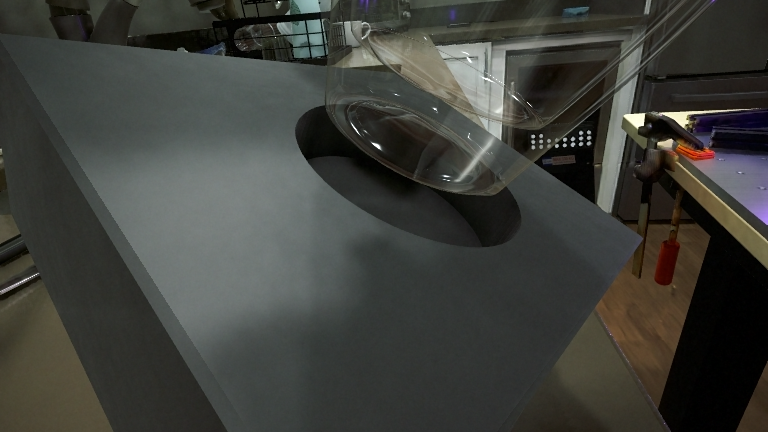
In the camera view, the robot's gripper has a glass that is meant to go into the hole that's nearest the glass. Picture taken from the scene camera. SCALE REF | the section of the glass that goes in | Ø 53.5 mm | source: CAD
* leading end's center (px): (415, 141)
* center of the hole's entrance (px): (413, 164)
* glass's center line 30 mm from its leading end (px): (480, 12)
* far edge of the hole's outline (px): (430, 129)
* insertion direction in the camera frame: [-0.37, 0.76, 0.53]
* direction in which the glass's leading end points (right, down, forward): [-0.39, 0.76, 0.52]
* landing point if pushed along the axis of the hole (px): (411, 150)

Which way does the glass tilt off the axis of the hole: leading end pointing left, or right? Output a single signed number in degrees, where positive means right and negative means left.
-1

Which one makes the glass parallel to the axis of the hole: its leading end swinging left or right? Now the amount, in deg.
right, 1°

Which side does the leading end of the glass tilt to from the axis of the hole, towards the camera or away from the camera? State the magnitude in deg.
0°

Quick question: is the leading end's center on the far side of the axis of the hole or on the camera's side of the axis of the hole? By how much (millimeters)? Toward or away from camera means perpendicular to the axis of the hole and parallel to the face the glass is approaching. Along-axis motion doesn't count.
far side, 7 mm

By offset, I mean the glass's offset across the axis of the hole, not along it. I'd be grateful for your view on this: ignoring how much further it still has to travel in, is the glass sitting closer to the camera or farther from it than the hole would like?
farther
